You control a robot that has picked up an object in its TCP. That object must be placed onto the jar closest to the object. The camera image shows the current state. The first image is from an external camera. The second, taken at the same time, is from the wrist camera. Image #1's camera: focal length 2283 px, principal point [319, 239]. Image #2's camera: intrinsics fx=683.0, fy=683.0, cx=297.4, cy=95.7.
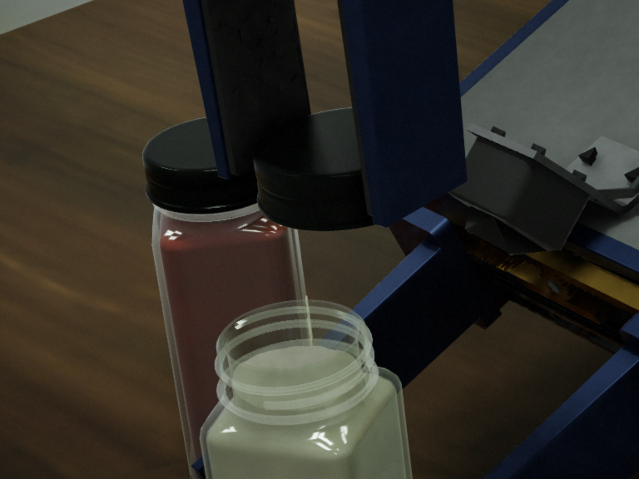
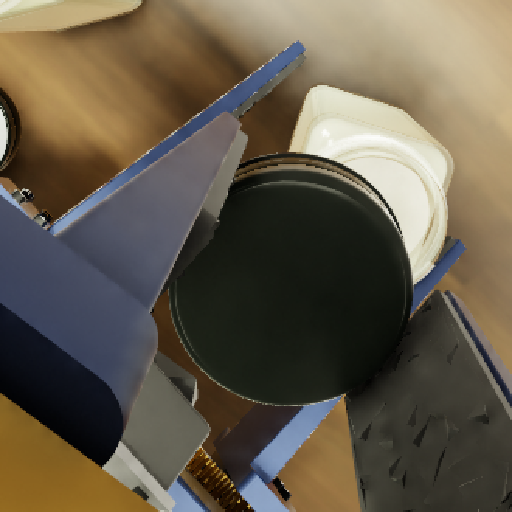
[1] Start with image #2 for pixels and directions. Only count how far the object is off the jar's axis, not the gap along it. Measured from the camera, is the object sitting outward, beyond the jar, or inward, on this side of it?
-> Inward

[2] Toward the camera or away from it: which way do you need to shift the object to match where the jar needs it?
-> Away

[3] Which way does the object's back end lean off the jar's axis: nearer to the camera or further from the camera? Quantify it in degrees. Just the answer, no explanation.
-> Further, 0.4°
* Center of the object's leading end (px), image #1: [348, 191]
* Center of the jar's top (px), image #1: [290, 333]
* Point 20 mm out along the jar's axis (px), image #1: [280, 258]
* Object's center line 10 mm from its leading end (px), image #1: [342, 151]
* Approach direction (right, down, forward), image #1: [0.12, 0.89, 0.43]
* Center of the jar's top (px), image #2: [371, 223]
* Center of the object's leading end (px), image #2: [290, 265]
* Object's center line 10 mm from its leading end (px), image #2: [291, 286]
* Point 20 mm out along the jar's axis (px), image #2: [381, 252]
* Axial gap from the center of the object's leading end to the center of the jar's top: 38 mm
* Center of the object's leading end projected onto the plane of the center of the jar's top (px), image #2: [293, 207]
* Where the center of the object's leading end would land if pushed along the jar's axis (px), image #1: [366, 337]
